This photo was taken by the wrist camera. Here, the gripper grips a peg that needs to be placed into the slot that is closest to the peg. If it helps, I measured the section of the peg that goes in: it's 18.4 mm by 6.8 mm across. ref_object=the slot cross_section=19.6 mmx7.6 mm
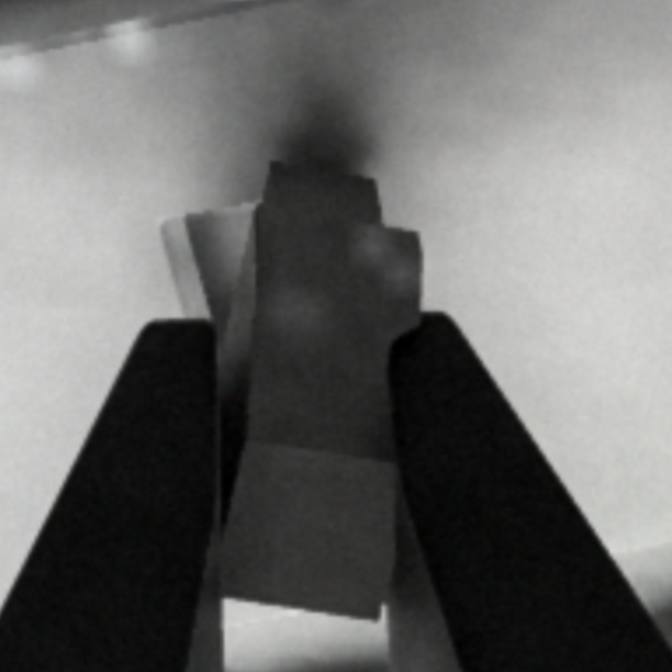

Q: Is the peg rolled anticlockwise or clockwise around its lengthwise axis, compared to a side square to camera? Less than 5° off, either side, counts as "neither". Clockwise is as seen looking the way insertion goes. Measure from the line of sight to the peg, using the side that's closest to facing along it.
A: Clockwise
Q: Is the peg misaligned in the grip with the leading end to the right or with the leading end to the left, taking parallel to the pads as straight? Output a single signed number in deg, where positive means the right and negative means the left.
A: 0
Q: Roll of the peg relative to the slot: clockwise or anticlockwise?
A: Clockwise
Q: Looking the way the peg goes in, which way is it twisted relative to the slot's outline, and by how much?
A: Clockwise, 24°
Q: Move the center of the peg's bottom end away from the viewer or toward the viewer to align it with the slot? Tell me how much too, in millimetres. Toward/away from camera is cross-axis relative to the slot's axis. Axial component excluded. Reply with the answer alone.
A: Away, 4.6 mm
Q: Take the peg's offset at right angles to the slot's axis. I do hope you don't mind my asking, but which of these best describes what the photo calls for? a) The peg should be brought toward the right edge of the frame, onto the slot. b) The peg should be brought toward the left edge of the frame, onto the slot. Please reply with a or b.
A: b
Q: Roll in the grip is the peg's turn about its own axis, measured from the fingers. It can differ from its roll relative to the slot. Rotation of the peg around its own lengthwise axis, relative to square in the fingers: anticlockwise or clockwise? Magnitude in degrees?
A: Clockwise, 13°
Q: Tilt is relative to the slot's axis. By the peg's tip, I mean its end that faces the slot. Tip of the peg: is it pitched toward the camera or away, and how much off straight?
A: Away, 8°
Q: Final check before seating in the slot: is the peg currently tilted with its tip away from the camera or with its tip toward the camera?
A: It is tilted with its tip 8° away from the camera.
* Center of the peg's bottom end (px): [293, 299]
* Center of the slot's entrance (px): [248, 332]
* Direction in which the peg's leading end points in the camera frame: [-0.05, -0.30, 0.95]
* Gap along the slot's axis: 2.9 mm
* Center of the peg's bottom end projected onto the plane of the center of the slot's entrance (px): [291, 272]
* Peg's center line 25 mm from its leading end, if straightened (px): [310, 577]
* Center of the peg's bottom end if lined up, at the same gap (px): [249, 360]
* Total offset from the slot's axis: 5.5 mm
